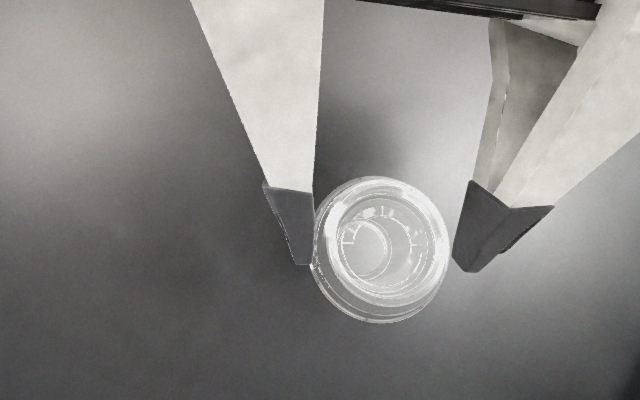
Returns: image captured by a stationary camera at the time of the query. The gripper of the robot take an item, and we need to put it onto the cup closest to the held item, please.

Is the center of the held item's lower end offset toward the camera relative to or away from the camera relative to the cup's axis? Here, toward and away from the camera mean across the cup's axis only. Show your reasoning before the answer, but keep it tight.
Leading end at x=378, y=247, cup at x=390, y=240
Gap along the axis ≈ 3.7 mm
Pushed straight on, it lands at x=375, y=248
Its miss has a component of 16.5 px toward the camera
Scale that way ≈ 2.79 px/mm
Offset = 16.5 / 2.79 = 5.9 mm
Final answer: Toward

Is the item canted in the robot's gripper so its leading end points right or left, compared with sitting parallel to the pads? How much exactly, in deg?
0°

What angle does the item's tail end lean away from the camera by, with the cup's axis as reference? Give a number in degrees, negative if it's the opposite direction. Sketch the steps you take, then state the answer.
Leading end at x=378, y=247
10 mm back along its center line: x=387, y=243
If it were straight, that would be at x=389, y=244
The difference has a component of 1.5 px toward the camera
At about 3.08 px/mm, that's 1.5 / 3.08 = 0.5 mm
Its tail end leans asin(0.5 / 10) = 3° that way, so its leading end points away from the camera
Final answer: -3

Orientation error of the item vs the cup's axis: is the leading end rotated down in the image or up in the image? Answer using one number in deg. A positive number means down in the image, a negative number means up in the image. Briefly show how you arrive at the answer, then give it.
Leading end at x=378, y=247
10 mm back along its center line: x=387, y=243
If it were straight, that would be at x=389, y=244
The difference has a component of 1.1 px up in the image
At about 3.3 px/mm, that's 1.1 / 3.3 = 0.3 mm
Its tail end leans asin(0.3 / 10) = 2° that way, so its leading end points down in the image
Final answer: 2
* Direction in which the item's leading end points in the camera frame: [-0.13, 0.22, 0.97]
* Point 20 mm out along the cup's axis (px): x=413, y=233
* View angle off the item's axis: 17°
